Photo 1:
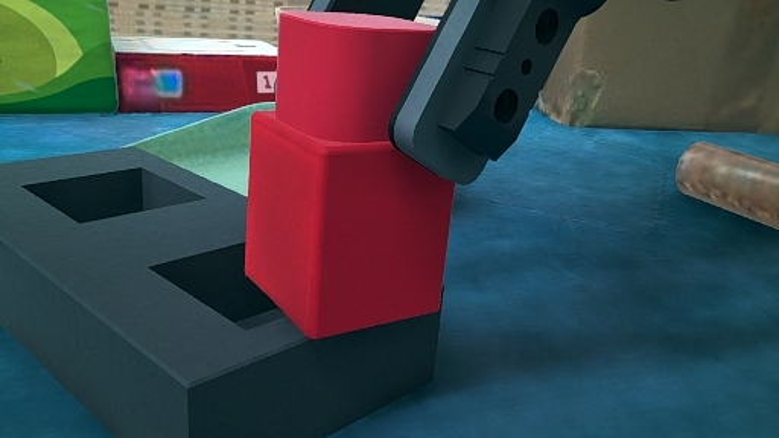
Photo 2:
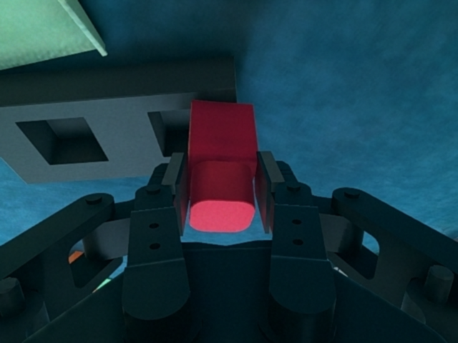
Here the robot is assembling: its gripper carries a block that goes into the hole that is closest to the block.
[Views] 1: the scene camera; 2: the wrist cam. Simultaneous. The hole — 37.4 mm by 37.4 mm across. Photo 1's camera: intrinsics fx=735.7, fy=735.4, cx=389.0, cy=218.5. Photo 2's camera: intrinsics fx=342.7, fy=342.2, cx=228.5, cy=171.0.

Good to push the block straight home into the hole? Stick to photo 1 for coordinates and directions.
No. Roll the block 13° counterclockwise, as seen from its rear end. Move the block 17 mm left and 9 mm away from the camera. Then guide it straight in.
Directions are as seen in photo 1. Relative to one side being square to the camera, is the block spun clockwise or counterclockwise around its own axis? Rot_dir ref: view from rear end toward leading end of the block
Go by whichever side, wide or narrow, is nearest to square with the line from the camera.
counterclockwise
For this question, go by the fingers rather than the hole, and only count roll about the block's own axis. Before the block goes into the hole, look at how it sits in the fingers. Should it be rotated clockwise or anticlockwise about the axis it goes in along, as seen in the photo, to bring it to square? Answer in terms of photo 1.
It should be rotated anticlockwise.
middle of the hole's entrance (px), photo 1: (264, 274)
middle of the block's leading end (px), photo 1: (340, 293)
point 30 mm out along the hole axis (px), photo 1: (268, 146)
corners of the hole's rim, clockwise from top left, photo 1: (146, 267), (278, 233), (381, 282), (246, 330)
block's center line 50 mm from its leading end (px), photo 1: (358, 61)
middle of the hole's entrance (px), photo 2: (188, 134)
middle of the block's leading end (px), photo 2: (219, 123)
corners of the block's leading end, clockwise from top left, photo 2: (191, 98), (253, 103), (243, 144), (188, 141)
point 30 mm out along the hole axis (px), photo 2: (186, 177)
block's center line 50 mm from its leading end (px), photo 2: (221, 202)
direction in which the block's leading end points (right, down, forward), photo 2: [-0.03, -0.80, 0.60]
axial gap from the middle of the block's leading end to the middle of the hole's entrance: 0 mm
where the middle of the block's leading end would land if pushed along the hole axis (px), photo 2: (219, 123)
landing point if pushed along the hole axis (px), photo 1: (340, 294)
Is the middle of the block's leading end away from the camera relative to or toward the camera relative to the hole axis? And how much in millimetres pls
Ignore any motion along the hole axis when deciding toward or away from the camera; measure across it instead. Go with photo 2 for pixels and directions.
toward, 9 mm
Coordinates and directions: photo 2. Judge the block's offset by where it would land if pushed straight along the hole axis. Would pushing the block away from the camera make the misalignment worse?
No
